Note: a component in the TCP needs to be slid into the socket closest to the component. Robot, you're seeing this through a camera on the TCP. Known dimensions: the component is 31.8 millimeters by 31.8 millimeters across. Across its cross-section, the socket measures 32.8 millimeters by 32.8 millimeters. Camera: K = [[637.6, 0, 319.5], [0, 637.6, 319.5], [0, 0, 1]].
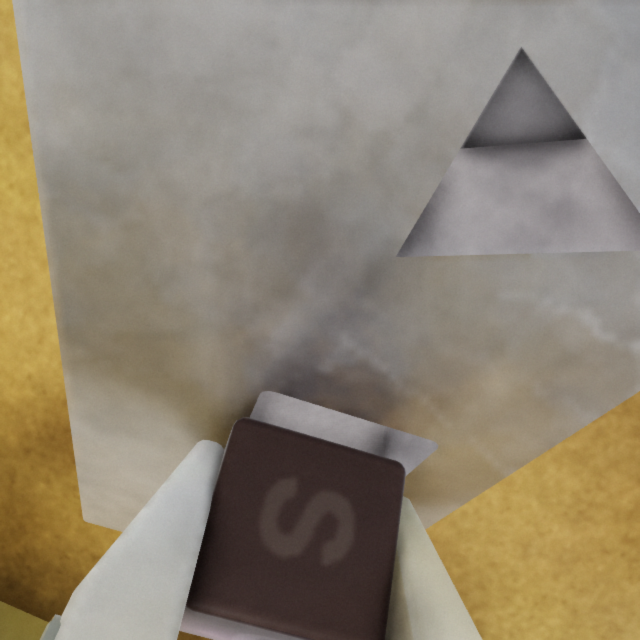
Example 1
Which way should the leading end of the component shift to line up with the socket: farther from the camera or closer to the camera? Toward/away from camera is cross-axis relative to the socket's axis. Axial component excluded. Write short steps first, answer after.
Leading end at [305, 465], socket at [327, 450]
Gap along the axis ≈ 2.1 mm
Pushed straight in, it lands at [307, 455]
Its miss has a component of 8.7 px farther from the camera
Scale that way ≈ 2.11 px/mm
Offset = 8.7 / 2.11 = 4.1 mm
Answer: closer
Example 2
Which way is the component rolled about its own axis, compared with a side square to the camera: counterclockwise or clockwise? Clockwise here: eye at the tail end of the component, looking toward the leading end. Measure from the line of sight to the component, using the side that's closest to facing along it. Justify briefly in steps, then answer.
Across its leading end, its midline runs from [227, 442] to [380, 486]
Square to the camera, that would run from [226, 447] to [384, 483]
So it's rolled about 9° clockwise
Answer: clockwise
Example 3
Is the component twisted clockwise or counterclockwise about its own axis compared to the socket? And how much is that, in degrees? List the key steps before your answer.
Across its leading end, its midline runs from [227, 442] to [380, 486]
Matched to the socket, that would run from [227, 442] to [380, 487]
So it's rolled about 1° counterclockwise
Answer: counterclockwise, 1°
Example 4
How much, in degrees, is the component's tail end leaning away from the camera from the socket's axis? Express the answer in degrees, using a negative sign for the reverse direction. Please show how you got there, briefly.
Leading end at [305, 465]
30 mm back along its center line: [268, 631]
If it were straight, that would be at [268, 630]
The difference has a component of 0.7 px farther from the camera
At about 1.03 px/mm, that's 0.7 / 1.03 = 0.7 mm
Its tail end leans asin(0.7 / 30) = 1° that way, so its leading end points closer to the camera
Answer: 1
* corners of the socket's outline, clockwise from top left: [262, 388], [442, 443], [378, 499], [232, 456]
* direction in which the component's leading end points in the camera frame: [0.19, -0.81, 0.56]
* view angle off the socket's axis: 66°
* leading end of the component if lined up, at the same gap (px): [325, 460]
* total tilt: 1°
